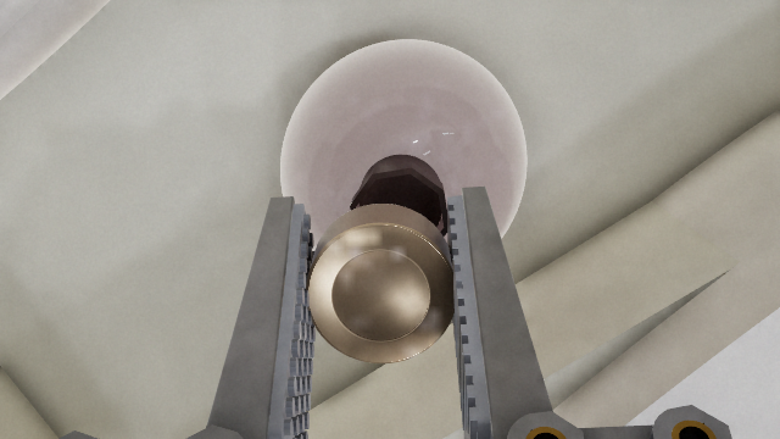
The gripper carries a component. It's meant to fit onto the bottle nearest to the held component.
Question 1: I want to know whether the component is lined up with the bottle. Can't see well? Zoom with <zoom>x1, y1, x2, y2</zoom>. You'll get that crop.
<zoom>270, 130, 520, 380</zoom>
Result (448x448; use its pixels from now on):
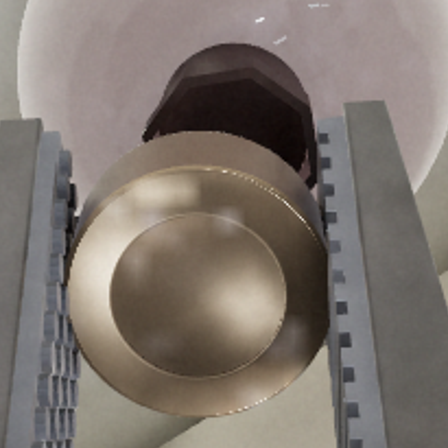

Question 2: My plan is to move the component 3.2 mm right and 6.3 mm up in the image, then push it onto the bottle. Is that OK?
No. Tilt the component's tail end 4.3° up in the image, pivoting on its leading end. Then make that move, and push it straight on.
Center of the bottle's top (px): [231, 155]
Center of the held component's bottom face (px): [201, 249]
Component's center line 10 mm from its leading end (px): [199, 282]

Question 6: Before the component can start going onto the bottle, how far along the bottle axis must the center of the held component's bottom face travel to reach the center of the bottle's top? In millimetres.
Can't tell exactly from nearly end-on: about 16 to 36 mm. A look from the side would help.
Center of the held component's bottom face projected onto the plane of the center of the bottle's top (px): [207, 202]
